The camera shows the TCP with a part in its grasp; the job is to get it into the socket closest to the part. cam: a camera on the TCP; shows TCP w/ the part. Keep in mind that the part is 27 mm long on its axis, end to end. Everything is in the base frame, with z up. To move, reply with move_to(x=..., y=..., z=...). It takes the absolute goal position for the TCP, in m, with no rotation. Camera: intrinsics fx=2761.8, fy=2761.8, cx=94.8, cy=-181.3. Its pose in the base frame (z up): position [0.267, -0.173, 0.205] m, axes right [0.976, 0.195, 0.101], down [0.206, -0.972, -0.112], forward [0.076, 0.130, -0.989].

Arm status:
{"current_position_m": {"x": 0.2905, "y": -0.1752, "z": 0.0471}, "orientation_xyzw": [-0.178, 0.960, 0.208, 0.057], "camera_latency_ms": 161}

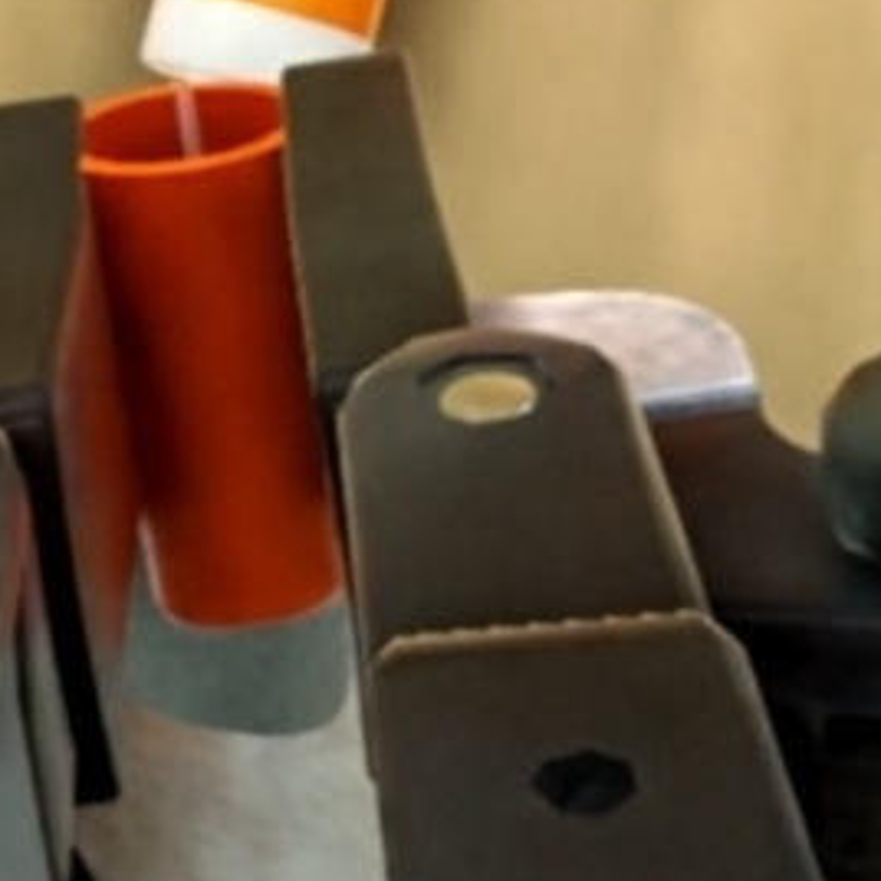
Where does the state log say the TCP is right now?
{"x": 0.2905, "y": -0.1752, "z": 0.0471}
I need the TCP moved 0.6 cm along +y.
move_to(x=0.2905, y=-0.1692, z=0.0471)
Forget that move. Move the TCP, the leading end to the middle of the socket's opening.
move_to(x=0.2901, y=-0.1786, z=0.0427)
